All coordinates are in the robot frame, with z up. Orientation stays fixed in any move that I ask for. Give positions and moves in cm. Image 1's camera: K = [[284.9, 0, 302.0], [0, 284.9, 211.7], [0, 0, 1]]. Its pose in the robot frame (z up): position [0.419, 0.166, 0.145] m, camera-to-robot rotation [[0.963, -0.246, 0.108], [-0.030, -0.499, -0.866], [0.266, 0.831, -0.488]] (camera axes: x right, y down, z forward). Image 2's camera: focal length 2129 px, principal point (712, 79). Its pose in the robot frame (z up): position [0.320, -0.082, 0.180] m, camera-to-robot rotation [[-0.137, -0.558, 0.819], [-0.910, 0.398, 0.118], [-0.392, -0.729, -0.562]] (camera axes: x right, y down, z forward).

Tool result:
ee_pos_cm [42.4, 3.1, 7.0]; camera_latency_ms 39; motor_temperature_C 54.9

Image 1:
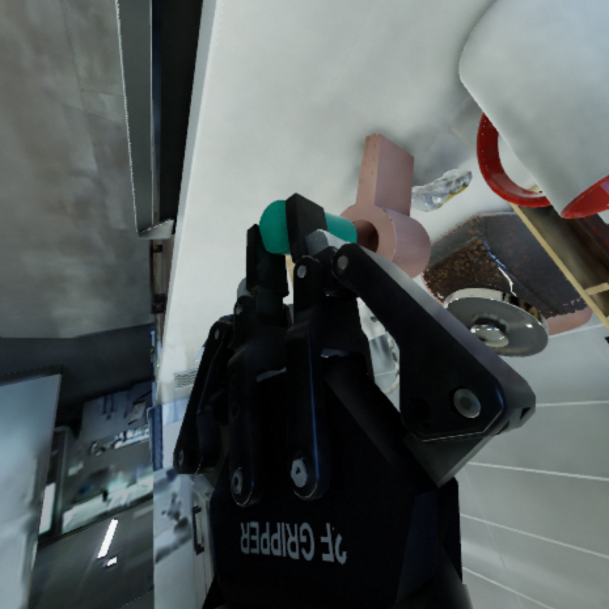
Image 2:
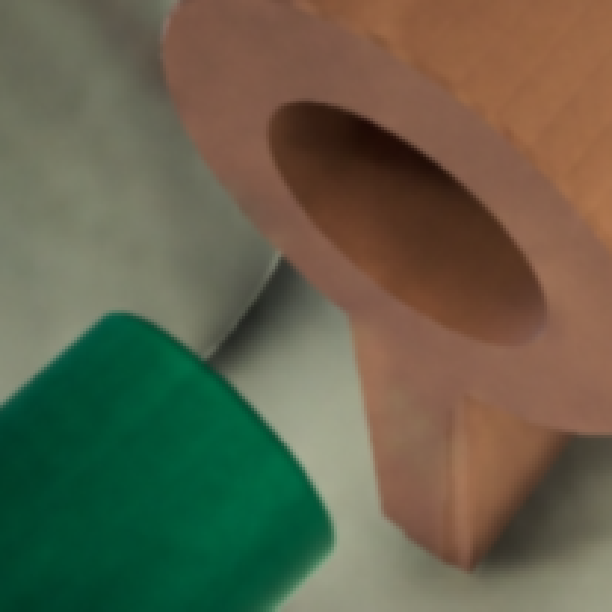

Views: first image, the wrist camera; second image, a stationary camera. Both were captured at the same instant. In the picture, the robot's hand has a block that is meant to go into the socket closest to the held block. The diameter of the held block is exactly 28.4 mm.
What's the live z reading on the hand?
7.0
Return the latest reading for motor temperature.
54.9 C
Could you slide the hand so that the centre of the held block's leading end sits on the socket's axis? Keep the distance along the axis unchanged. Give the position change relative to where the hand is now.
[0.0, 0.0, -0.1]
